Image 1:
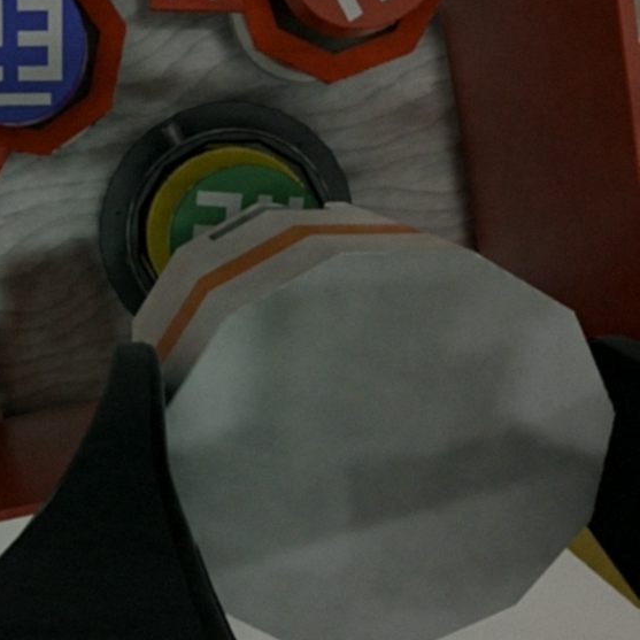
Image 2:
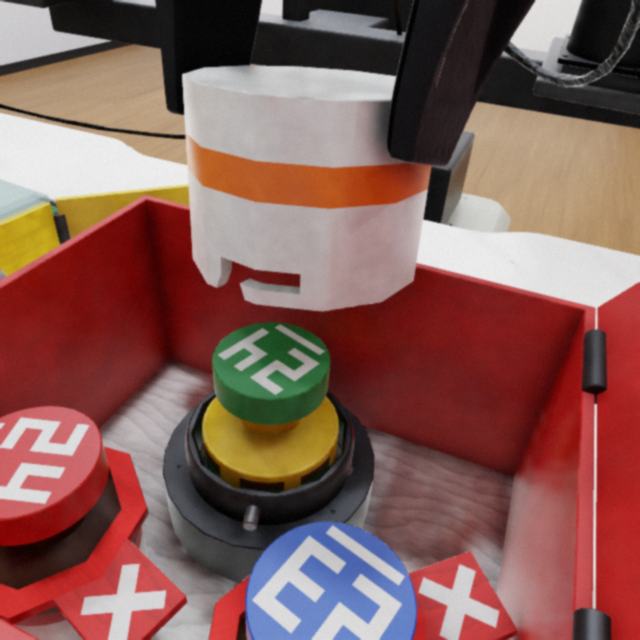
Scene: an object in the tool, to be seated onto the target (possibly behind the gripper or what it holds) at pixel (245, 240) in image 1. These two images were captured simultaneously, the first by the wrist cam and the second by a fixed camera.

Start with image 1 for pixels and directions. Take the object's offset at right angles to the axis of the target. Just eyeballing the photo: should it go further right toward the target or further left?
It should go further left.

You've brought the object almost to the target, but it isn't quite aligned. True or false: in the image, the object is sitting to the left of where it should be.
False

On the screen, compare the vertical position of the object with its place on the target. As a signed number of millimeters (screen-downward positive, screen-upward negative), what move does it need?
-21.9 mm

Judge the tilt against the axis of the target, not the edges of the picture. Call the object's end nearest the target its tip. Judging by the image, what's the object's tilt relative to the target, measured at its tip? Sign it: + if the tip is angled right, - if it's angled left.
-4°

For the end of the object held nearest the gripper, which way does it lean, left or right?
right

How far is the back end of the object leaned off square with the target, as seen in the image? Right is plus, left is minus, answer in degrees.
4°

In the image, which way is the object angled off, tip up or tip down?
Tip up

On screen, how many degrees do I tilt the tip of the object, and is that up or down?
6°, down

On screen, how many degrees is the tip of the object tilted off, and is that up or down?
6°, up
